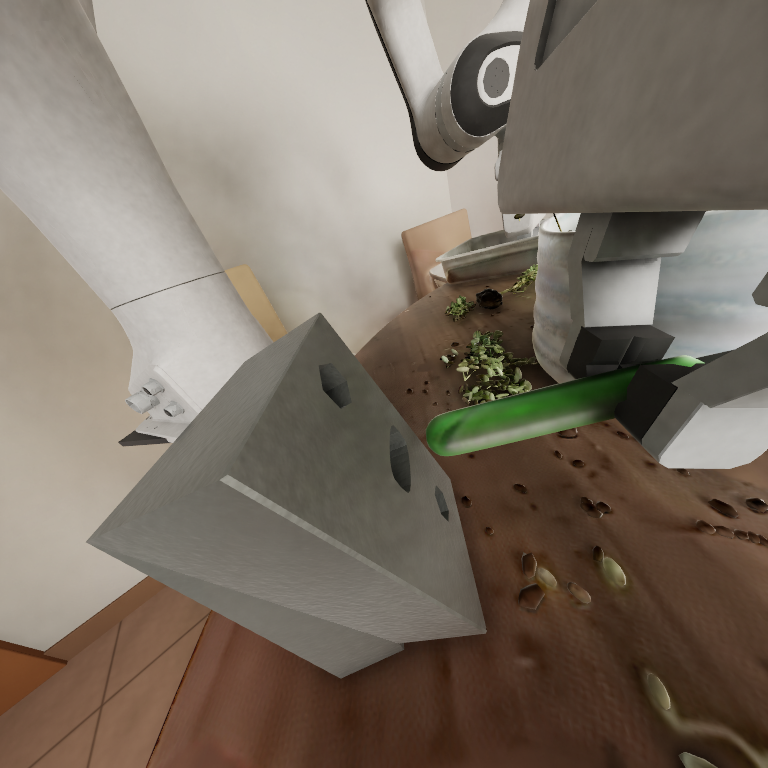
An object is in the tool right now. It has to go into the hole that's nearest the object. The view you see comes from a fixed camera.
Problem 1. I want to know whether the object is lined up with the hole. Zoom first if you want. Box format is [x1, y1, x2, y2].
[340, 270, 680, 610]
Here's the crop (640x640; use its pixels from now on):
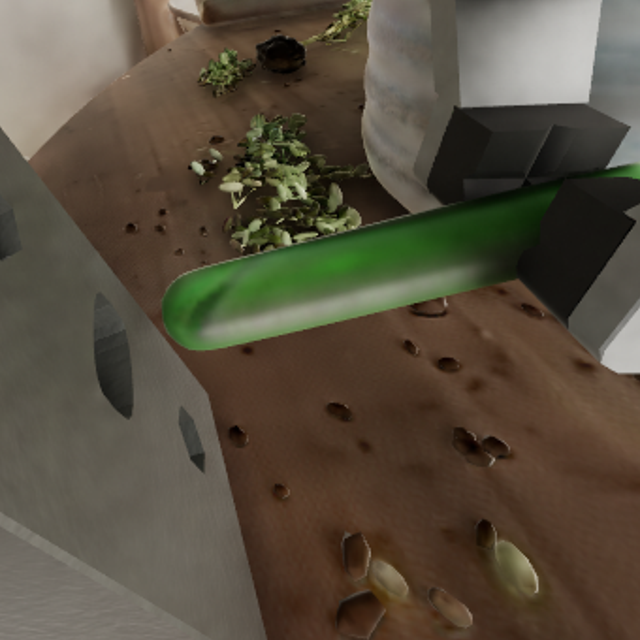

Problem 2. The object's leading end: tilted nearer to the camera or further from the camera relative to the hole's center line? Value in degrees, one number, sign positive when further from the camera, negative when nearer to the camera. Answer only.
-3

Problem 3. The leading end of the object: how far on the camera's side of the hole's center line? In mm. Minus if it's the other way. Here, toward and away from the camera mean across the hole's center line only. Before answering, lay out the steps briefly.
Leading end at [164, 316], hole at [113, 350]
Gap along the axis ≈ 7.8 mm
Pushed straight in, it lands at [126, 331]
Its miss has a component of 18.5 px further from the camera
Scale that way ≈ 1.95 px/mm
Offset = 18.5 / 1.95 = 9.5 mm
Final answer: -9.5

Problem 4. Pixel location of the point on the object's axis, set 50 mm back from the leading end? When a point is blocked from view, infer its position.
[491, 241]

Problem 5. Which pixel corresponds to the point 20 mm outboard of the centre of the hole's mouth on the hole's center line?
[229, 306]

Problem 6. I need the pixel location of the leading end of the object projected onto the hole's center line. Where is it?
[156, 334]
